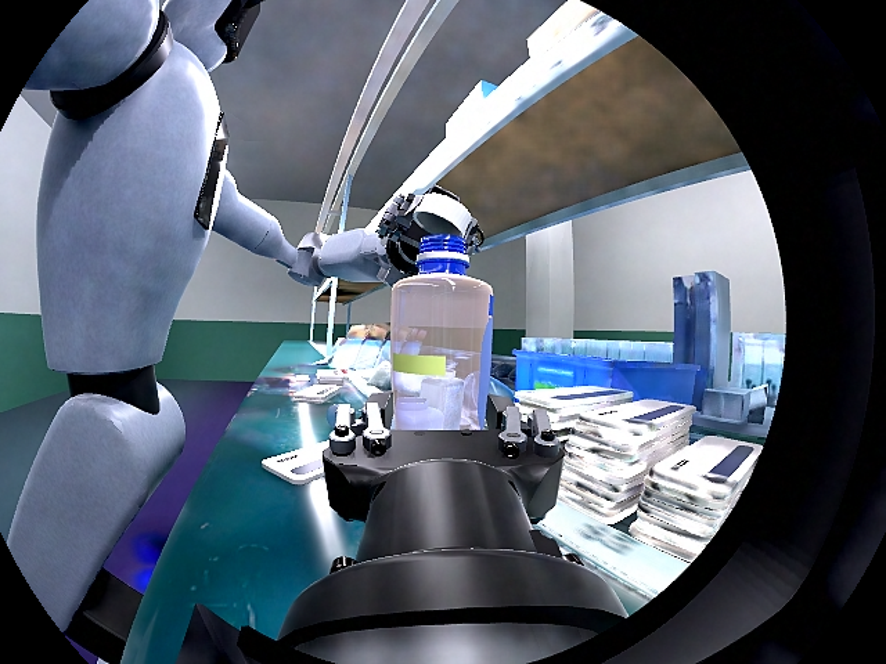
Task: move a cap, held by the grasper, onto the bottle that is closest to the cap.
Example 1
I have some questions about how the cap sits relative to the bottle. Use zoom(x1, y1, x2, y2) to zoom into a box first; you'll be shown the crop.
zoom(370, 160, 510, 300)
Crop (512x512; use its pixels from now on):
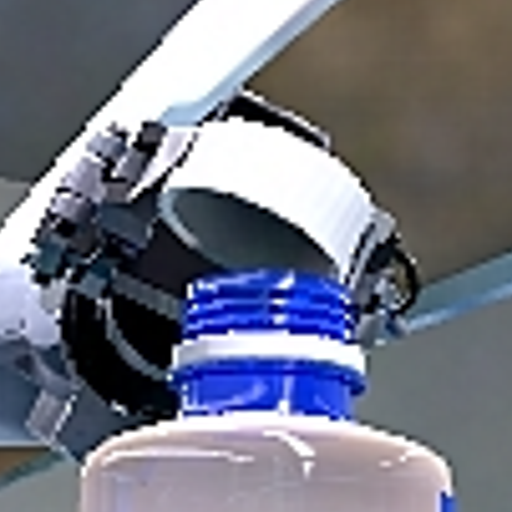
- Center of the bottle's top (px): (268, 292)
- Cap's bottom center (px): (249, 243)
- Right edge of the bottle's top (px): (351, 295)
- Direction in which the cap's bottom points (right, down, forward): [-0.42, 0.90, -0.09]
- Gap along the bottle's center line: 8 mm
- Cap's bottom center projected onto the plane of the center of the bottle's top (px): (247, 285)
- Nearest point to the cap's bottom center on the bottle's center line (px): (270, 250)

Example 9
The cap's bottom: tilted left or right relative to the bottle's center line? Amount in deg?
Left, 23 degrees

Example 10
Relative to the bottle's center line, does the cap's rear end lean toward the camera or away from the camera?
Away

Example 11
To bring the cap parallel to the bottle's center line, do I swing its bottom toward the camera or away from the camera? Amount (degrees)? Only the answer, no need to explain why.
Away, 6 degrees

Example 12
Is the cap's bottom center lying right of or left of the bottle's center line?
Left

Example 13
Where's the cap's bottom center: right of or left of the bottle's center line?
Left

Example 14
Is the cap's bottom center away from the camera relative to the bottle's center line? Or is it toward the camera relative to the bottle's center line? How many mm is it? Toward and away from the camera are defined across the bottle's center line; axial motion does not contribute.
Hard to tell from this view: probably between 13 mm toward and 2 mm away. I'd look again from closer, or from another side.
